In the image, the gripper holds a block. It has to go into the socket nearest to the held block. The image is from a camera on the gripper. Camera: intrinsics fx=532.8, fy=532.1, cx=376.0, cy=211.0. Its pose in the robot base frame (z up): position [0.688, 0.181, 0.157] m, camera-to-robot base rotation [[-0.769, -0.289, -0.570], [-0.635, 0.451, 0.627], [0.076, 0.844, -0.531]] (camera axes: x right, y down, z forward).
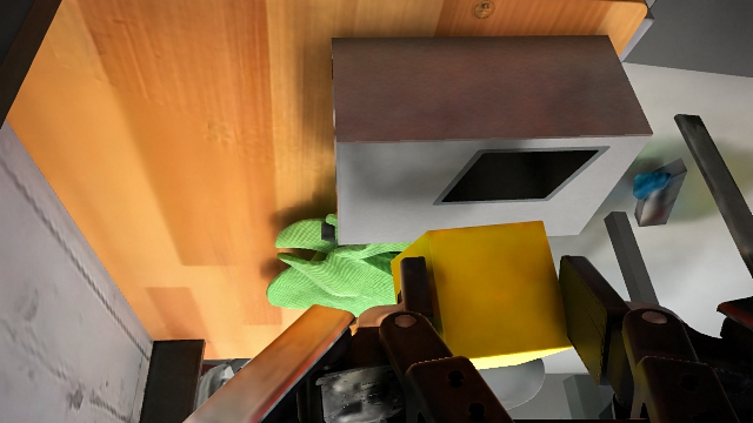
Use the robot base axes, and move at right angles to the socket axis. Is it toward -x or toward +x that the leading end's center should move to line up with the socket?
-x

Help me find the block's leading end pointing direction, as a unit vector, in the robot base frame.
[0.13, -0.08, -0.99]

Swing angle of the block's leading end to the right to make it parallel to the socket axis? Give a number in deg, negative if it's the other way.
0

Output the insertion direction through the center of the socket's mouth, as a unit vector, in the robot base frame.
[0.00, 0.00, -1.00]

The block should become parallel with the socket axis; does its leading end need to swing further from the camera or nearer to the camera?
Further
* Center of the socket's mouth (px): (516, 177)
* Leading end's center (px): (462, 241)
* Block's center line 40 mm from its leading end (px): (486, 360)
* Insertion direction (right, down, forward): [-0.08, -0.84, 0.53]
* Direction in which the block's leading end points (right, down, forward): [-0.12, -0.91, 0.40]
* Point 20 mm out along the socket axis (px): (528, 225)
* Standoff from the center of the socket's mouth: 21 mm
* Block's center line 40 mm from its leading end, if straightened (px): (484, 356)
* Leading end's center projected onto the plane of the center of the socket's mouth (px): (453, 190)
